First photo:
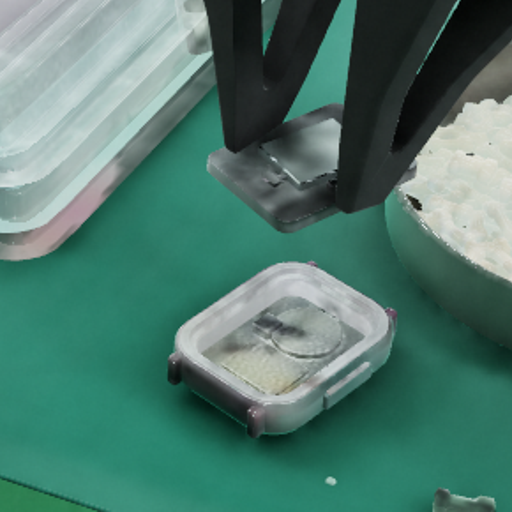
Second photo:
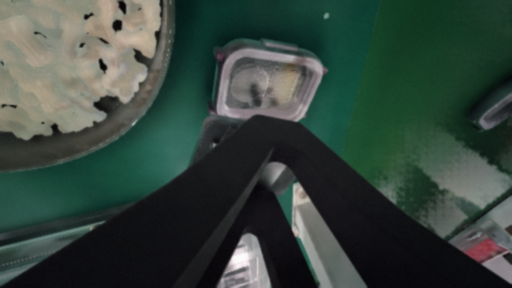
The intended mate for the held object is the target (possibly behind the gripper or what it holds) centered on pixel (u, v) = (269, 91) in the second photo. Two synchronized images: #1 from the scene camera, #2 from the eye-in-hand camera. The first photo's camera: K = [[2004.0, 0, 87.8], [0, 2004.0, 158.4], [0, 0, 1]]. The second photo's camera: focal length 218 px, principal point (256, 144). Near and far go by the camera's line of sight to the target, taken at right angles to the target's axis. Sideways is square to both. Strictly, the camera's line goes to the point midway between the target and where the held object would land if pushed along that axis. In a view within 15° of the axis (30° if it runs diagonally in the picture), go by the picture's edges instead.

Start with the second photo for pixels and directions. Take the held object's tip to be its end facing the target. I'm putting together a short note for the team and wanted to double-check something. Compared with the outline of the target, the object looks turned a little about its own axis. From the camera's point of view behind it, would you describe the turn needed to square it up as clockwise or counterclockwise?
Counterclockwise
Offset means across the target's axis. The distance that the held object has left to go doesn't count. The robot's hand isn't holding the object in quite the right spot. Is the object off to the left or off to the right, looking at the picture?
It's off to the left.
